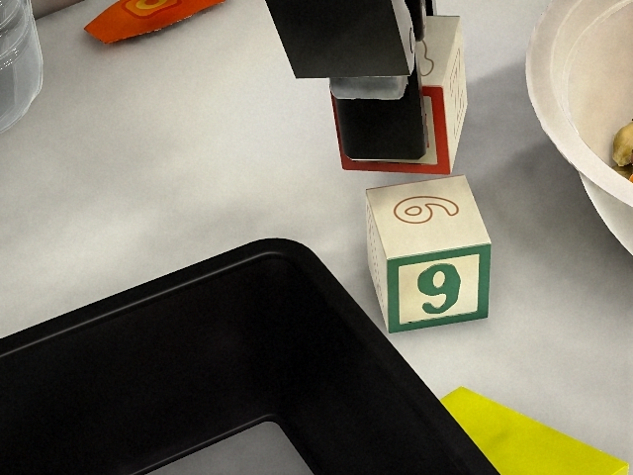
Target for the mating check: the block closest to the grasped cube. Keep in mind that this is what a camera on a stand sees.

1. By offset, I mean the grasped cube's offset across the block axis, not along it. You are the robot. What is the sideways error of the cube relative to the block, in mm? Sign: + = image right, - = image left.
-5.7 mm
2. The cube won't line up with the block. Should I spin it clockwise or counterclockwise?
Spin it 22° counterclockwise.
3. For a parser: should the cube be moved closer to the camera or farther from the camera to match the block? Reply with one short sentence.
It should be moved closer to the camera.
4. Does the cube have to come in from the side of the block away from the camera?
Yes
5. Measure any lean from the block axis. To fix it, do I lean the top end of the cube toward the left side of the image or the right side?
Right side
